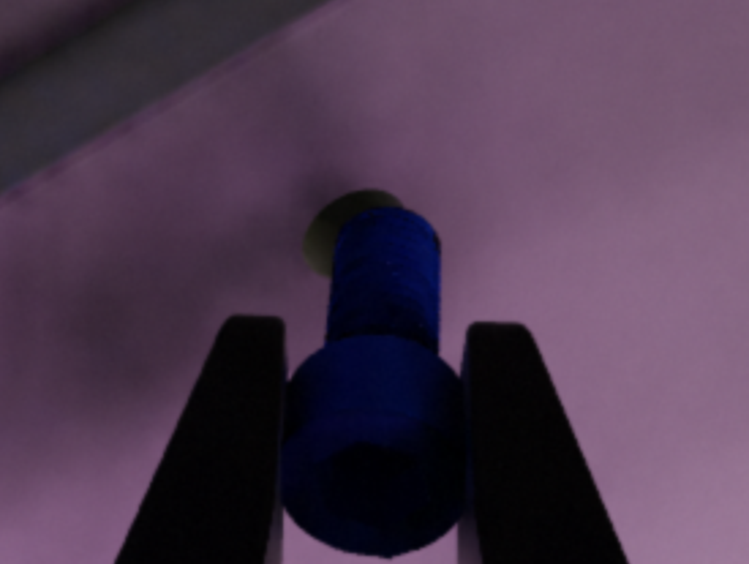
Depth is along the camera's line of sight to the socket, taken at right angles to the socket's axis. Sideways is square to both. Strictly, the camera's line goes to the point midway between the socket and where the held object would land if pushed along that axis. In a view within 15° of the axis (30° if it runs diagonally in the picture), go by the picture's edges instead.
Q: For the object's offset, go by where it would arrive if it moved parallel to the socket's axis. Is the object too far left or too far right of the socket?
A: right
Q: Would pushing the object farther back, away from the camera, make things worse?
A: No
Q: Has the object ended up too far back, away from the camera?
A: No
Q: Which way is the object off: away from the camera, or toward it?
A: toward
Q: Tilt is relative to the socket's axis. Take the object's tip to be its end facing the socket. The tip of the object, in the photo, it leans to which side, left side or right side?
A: right
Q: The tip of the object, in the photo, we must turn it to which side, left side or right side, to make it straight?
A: left
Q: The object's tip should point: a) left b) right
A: a
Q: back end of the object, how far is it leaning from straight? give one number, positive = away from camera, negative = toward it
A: -19°
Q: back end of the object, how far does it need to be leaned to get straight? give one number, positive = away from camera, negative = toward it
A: +19°
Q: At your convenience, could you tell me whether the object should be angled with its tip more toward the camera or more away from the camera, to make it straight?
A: Toward
